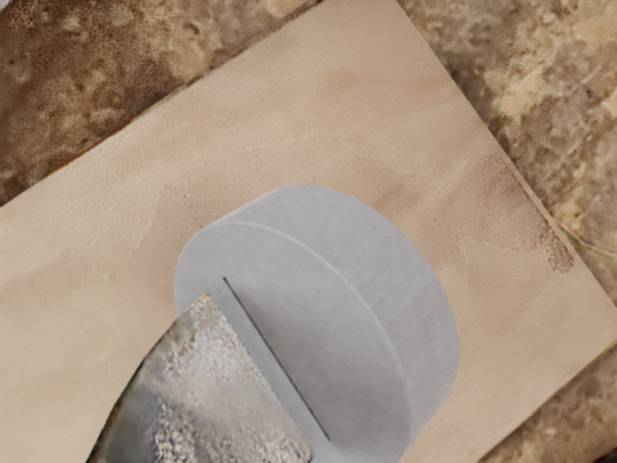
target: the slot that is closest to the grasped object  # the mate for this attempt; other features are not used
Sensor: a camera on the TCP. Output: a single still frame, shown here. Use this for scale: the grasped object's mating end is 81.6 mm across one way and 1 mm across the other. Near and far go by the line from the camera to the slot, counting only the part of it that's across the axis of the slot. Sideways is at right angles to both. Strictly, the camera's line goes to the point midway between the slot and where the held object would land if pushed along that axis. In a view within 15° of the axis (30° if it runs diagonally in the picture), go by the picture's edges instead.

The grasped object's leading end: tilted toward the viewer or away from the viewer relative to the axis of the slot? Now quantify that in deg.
15° away
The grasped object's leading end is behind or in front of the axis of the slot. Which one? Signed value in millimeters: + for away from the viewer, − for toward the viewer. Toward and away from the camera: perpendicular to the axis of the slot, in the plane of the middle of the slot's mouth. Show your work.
Leading end at (262, 373), slot at (277, 359)
Gap along the axis ≈ 8.6 mm
Pushed straight in, it lands at (275, 362)
Its miss has a component of 3.3 px away from the viewer
Scale that way ≈ 1.35 px/mm
Offset = 3.3 / 1.35 = 2.4 mm
Answer: +2.4
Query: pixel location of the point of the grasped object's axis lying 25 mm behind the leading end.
(229, 407)
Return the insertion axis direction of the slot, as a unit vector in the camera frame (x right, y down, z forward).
[0.60, -0.40, 0.69]
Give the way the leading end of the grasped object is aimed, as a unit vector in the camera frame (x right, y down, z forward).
[0.42, -0.30, 0.85]
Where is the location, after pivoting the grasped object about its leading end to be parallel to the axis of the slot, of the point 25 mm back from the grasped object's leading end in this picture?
(219, 410)
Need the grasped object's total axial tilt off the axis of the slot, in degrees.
15
